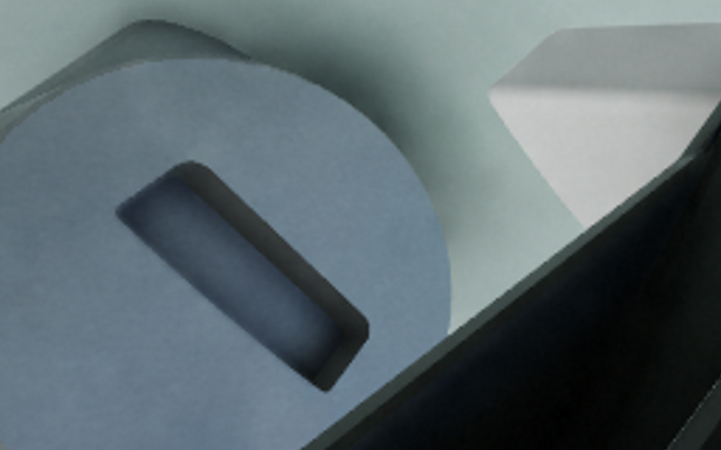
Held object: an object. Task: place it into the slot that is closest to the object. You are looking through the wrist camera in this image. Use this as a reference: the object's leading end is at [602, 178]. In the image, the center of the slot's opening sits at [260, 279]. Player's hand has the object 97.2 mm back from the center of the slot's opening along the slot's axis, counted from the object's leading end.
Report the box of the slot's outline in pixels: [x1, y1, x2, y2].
[107, 150, 378, 398]
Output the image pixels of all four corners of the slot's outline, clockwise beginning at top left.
[107, 214], [190, 150], [378, 329], [324, 398]
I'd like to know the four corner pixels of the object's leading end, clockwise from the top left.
[477, 103], [553, 30], [696, 234], [644, 306]
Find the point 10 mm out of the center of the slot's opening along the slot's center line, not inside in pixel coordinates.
[290, 270]
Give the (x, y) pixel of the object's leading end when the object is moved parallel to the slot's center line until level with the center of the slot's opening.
[239, 280]
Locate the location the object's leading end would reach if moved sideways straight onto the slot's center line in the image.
[617, 179]
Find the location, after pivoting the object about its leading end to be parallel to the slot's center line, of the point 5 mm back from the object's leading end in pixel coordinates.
[625, 171]
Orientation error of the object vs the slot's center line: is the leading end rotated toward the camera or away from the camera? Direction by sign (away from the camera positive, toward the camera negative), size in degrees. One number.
15
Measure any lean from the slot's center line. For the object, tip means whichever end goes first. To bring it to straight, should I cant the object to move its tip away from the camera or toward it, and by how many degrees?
Tip toward the camera, 15°
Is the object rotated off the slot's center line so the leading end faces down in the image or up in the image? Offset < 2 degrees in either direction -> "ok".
up
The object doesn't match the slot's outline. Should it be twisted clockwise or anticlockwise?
clockwise
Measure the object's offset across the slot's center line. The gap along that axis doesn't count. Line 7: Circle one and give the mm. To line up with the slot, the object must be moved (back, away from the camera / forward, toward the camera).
Back, away from the camera, 4.1 mm
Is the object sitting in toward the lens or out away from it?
in
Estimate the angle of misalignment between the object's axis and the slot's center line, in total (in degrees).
21
